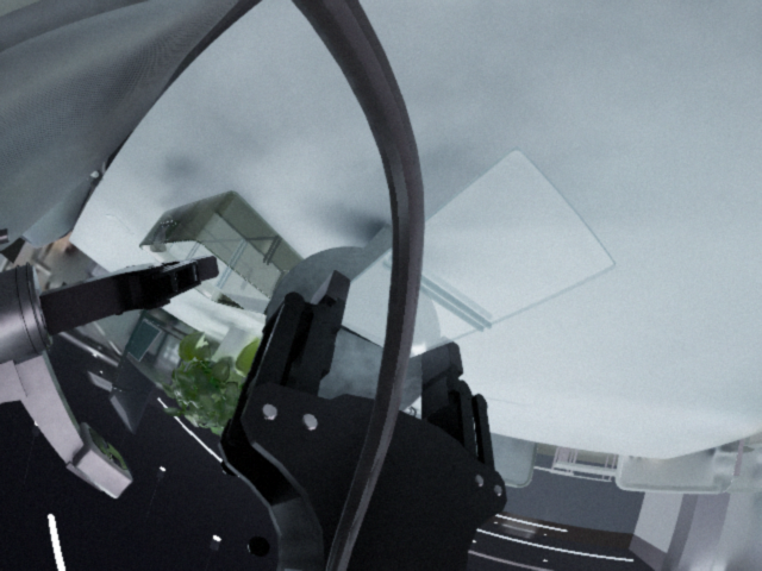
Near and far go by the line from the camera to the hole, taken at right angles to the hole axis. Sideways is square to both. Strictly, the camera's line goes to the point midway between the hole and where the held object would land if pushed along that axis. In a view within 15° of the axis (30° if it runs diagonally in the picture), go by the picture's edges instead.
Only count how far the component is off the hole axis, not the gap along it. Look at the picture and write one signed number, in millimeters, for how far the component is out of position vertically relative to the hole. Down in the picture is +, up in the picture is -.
+3 mm

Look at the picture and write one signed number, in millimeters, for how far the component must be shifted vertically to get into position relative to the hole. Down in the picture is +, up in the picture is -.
-3 mm

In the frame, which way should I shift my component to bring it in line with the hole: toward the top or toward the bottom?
top

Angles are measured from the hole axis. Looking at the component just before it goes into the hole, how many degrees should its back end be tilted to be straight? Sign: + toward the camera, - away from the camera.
+16°

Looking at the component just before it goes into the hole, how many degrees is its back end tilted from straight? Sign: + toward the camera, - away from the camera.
-16°

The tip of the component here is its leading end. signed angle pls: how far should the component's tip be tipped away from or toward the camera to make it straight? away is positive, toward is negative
+16°
